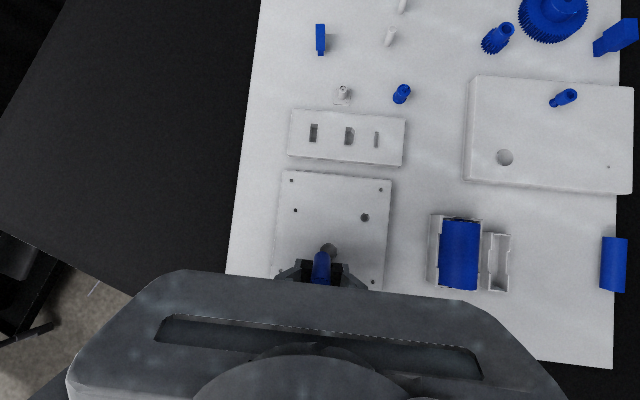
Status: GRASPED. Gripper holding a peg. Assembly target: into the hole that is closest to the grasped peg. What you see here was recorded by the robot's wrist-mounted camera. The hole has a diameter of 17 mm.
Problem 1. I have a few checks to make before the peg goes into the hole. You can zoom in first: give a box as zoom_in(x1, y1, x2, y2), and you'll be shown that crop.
zoom_in(270, 210, 370, 310)
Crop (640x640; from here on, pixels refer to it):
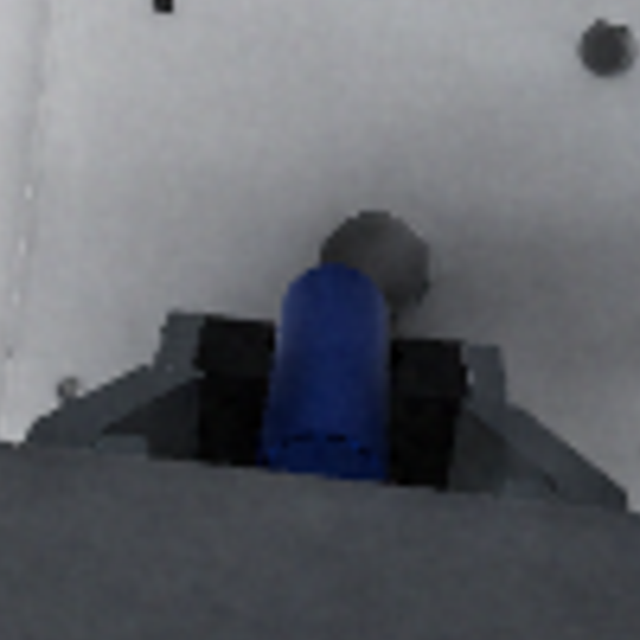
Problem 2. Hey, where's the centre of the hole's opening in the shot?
x=374, y=269
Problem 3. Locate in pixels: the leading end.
x=333, y=312
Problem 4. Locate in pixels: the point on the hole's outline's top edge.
x=374, y=212
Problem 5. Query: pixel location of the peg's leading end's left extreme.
x=280, y=311
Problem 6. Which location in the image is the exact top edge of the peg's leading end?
x=333, y=262
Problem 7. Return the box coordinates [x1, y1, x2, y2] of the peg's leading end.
[280, 262, 386, 361]
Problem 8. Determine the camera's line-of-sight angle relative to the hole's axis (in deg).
9.5°
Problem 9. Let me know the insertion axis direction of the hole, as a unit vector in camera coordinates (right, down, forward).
[0.03, 0.07, 1.00]
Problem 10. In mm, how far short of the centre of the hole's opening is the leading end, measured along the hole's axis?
Unclear when looking along the axis: probably 0 to 21 mm. A look from the side would settle it.
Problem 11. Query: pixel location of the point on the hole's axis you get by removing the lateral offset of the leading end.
x=374, y=272
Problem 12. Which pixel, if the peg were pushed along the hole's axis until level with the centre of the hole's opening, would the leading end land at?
x=333, y=309
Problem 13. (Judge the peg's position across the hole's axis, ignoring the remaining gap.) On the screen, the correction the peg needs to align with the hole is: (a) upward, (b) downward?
(a) upward
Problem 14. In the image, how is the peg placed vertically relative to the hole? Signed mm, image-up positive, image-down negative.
-6 mm
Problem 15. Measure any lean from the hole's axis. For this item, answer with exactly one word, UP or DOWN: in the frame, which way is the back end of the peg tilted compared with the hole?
DOWN
